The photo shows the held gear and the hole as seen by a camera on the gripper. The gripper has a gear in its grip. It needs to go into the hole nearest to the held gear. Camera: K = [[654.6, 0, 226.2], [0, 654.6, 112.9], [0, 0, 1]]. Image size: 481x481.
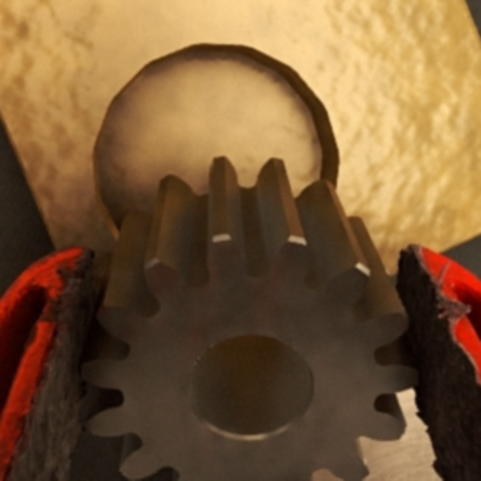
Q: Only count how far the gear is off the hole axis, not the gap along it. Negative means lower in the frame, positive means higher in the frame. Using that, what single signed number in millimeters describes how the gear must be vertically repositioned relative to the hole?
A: +17.1 mm
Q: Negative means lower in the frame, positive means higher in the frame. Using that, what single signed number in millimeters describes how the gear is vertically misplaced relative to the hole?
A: -17.1 mm
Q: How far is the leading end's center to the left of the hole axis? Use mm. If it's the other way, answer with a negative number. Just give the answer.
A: -2.4
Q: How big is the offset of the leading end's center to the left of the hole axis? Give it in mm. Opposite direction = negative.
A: -2.4
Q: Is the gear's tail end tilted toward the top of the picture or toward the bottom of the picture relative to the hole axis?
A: down
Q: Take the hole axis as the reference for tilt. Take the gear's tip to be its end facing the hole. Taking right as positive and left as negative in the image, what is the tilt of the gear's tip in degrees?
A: 6°
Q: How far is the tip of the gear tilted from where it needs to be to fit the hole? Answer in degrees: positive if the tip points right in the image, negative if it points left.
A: +6°
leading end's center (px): (241, 277)
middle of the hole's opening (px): (219, 166)
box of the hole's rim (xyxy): [92, 44, 338, 292]
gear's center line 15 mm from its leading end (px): (246, 336)
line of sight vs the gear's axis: 32°
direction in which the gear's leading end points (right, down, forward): [-0.02, -0.30, 0.95]
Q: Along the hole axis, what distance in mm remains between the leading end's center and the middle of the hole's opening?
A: Can't tell exactly when looking along the axis: roughly 5 to 17 mm. A look from the side would help.
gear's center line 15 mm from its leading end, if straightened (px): (259, 301)
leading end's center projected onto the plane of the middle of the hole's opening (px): (232, 263)
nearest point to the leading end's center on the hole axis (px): (227, 170)
